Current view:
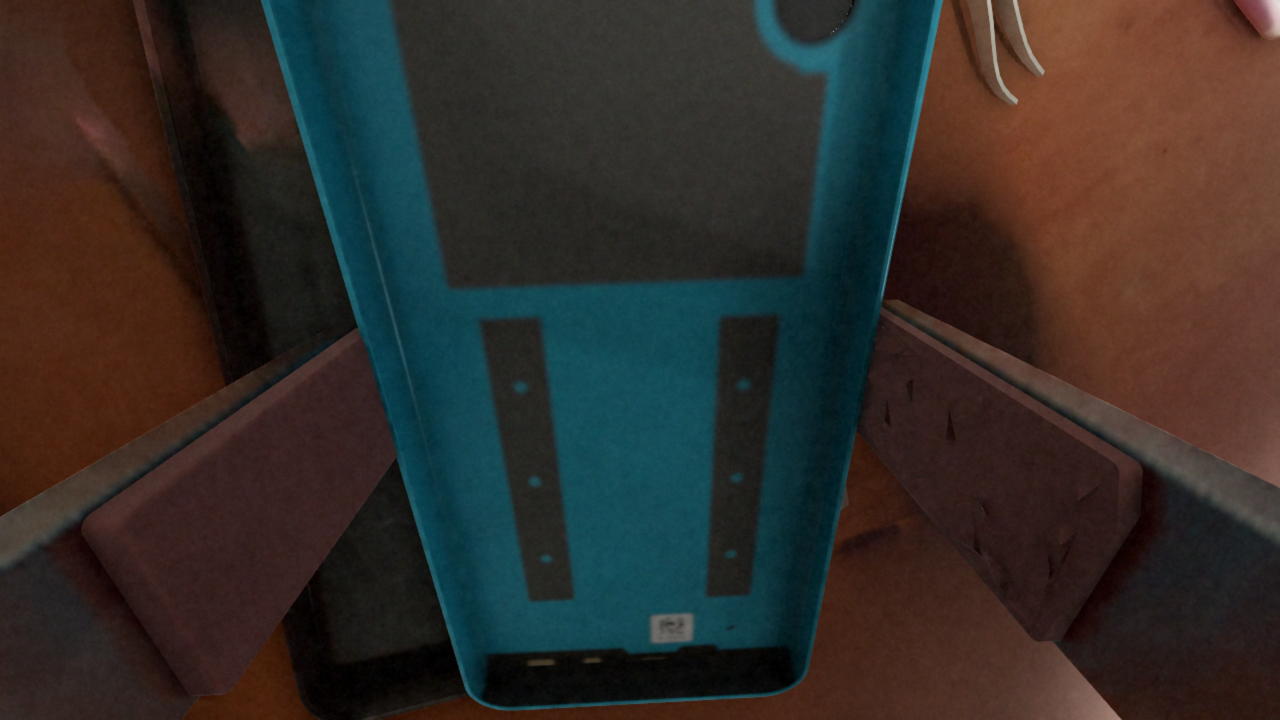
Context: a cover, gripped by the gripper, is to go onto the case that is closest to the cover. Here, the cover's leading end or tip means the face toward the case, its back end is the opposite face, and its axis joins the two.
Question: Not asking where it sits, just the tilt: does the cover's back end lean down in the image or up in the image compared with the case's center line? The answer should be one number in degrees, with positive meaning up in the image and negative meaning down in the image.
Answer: -14
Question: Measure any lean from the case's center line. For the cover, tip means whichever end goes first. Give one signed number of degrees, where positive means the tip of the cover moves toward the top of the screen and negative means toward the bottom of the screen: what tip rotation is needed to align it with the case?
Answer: -14
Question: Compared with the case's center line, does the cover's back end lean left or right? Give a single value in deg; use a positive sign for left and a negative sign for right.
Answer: 13
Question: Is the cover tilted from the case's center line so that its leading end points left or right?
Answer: right
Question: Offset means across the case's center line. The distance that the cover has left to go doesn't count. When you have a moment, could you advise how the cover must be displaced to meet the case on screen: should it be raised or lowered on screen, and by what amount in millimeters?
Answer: Lowered, 1.8 mm
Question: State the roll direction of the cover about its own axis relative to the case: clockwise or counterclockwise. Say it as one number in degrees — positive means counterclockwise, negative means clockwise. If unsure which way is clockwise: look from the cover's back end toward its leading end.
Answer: 1
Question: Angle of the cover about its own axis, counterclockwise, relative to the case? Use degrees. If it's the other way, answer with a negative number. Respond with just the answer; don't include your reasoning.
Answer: 1
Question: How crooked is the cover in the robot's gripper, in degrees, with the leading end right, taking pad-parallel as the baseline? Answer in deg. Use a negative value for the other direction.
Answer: 1
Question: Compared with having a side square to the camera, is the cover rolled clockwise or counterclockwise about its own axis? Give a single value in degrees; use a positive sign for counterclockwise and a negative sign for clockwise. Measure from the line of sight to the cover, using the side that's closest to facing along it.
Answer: 1
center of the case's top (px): [449, 357]
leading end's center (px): [625, 368]
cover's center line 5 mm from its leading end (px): [625, 381]
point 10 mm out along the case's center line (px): [444, 367]
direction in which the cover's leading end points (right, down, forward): [-0.04, -0.42, 0.90]
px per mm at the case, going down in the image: 4.6
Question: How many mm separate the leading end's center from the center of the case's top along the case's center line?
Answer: Hard to tell when looking along the axis: about 19 to 31 mm. A look from the side would help.
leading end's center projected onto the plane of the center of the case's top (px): [596, 343]
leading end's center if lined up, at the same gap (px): [430, 390]
